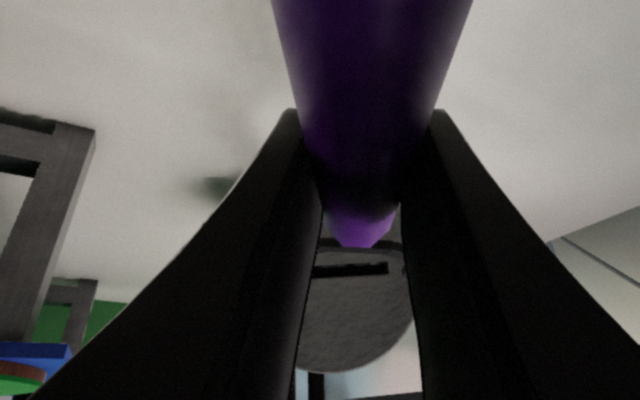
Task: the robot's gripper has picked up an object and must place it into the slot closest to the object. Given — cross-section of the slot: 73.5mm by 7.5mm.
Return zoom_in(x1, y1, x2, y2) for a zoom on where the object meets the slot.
zoom_in(190, 0, 560, 370)
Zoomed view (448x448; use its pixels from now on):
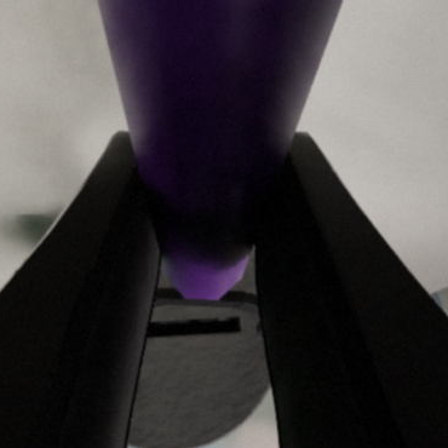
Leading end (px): (198, 330)
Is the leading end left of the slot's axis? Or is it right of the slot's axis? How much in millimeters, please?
16.3 mm right
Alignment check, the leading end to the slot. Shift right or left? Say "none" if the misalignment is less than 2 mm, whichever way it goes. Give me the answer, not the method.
Left
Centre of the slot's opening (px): (165, 328)
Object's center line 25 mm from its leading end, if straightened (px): (200, 325)
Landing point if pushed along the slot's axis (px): (198, 331)
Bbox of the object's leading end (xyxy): [128, 323, 271, 338]
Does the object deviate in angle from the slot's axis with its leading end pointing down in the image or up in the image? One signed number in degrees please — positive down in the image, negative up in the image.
+4
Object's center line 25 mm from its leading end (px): (199, 321)
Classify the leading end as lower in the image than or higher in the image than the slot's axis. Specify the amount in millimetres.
1.3 mm lower
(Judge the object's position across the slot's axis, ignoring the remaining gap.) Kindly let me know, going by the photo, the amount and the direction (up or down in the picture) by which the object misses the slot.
Down, 1.3 mm
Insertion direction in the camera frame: [0.07, 0.28, 0.96]
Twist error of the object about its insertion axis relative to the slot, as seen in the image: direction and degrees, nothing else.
clockwise 6°
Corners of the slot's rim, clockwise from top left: (92, 325), (239, 316), (241, 331), (92, 340)
